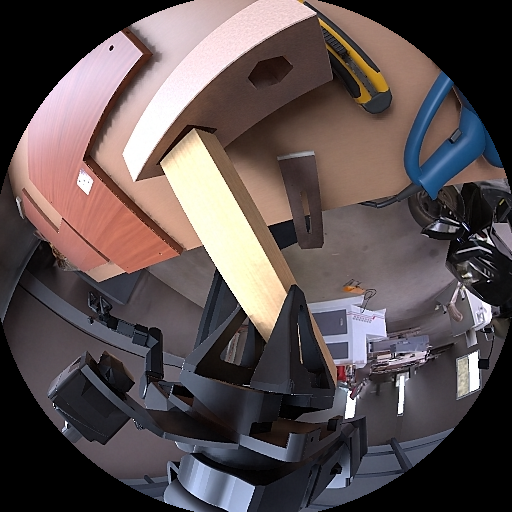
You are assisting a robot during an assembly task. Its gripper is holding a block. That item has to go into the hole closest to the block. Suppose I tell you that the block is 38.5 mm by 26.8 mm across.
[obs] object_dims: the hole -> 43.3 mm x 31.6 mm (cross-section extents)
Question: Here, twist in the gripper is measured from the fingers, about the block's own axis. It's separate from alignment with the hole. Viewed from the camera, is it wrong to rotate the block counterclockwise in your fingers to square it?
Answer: No

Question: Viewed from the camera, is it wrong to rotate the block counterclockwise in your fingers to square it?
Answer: No

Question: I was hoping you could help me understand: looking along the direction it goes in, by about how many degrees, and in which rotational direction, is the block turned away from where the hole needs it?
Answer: 9° clockwise

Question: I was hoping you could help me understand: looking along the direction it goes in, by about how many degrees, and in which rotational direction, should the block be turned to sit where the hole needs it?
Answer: 9° counterclockwise
